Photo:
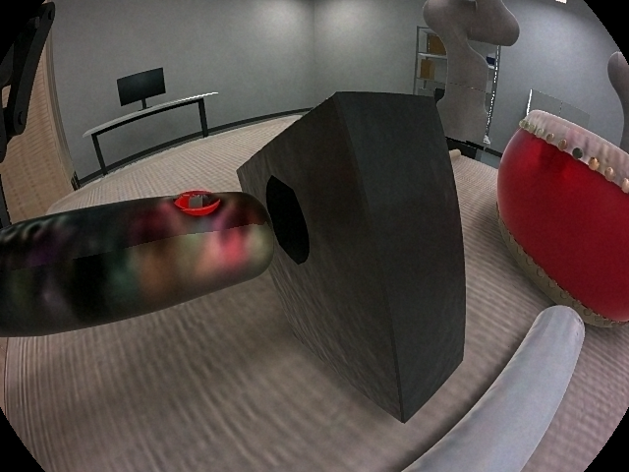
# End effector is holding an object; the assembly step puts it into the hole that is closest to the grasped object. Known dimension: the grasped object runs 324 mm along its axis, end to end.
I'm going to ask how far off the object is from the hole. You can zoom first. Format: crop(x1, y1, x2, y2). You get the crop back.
crop(50, 112, 410, 472)
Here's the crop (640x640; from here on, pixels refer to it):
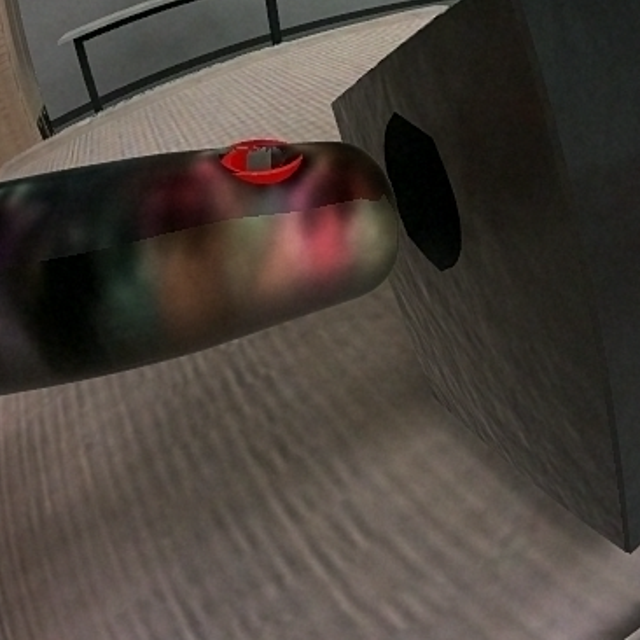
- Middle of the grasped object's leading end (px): x=381, y=207
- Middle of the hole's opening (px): x=417, y=194
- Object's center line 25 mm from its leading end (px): x=243, y=241
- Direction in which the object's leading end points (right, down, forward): [0.78, -0.22, 0.58]
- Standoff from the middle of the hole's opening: 0.0074 m
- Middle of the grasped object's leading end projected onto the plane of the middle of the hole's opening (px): x=418, y=193
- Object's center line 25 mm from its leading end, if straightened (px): x=247, y=260
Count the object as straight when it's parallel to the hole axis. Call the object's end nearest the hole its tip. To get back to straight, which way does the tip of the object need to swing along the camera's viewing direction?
Toward the camera
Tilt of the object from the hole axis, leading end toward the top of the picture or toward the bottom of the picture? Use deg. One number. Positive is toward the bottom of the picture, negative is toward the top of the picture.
6.6
